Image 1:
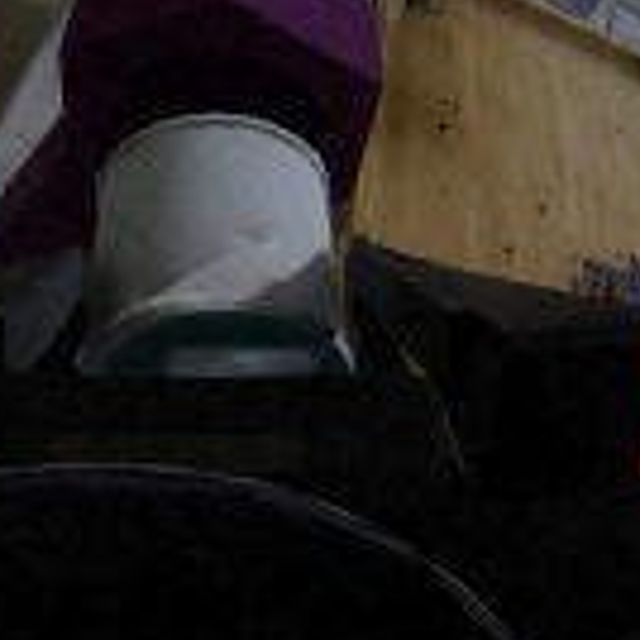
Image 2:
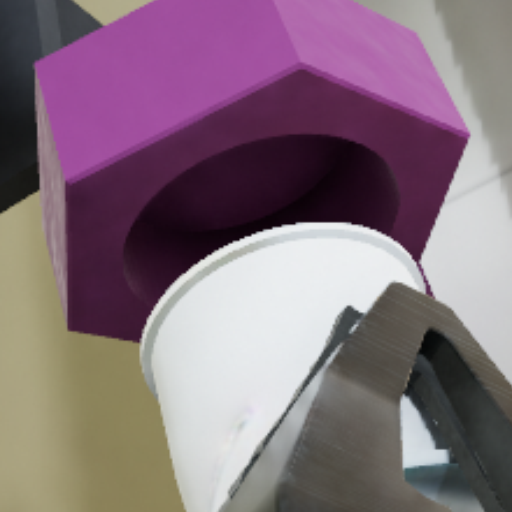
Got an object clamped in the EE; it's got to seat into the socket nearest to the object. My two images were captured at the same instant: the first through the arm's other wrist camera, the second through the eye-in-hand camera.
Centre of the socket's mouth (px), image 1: (214, 133)
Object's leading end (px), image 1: (212, 198)
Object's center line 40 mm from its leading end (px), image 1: (213, 359)
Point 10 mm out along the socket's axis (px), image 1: (209, 166)
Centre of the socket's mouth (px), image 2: (264, 237)
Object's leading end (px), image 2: (284, 330)
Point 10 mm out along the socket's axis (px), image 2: (280, 280)
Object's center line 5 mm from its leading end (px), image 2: (293, 352)
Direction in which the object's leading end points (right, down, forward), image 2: [-0.29, -0.73, 0.61]
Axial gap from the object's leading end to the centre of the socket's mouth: 22.9 mm
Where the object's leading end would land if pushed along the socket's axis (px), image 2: (247, 226)
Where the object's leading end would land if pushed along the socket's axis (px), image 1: (222, 118)
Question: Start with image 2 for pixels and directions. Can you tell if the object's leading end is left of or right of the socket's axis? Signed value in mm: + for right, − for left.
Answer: -2.3
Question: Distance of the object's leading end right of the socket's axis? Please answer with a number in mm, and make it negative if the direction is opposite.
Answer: -2.3
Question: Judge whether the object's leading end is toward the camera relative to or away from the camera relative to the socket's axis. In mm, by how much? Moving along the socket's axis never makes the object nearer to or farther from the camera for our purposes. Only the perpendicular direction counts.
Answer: Toward, 5.0 mm
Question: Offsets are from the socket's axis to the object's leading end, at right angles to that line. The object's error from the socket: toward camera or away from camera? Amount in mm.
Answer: Toward camera, 5.0 mm.
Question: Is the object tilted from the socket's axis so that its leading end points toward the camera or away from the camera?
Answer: Away
